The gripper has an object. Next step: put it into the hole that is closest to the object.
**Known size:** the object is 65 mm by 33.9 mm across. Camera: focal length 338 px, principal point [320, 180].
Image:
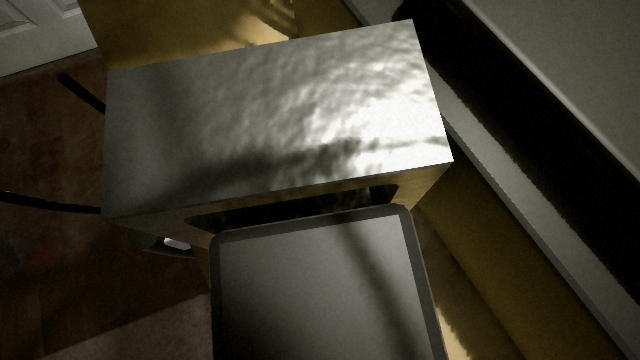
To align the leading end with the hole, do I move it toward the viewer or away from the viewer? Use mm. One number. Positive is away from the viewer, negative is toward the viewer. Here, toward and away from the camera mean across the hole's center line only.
0.8
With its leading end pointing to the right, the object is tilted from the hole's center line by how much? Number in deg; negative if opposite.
0
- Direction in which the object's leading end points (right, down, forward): [-0.15, -0.93, 0.35]
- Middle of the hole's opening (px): [296, 213]
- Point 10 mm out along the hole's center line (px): [300, 241]
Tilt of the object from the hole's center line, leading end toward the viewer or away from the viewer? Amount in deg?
Away, 3°
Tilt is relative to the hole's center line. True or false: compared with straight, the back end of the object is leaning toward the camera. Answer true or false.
true
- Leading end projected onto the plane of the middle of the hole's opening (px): [308, 211]
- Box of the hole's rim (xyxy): [175, 181, 402, 236]
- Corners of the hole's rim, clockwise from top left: [175, 218], [402, 181], [386, 209], [219, 236]
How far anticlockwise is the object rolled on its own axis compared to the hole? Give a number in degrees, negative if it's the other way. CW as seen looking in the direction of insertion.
-1
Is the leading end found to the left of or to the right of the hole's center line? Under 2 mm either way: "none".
Right
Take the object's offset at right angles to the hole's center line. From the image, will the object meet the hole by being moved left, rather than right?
Yes
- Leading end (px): [310, 224]
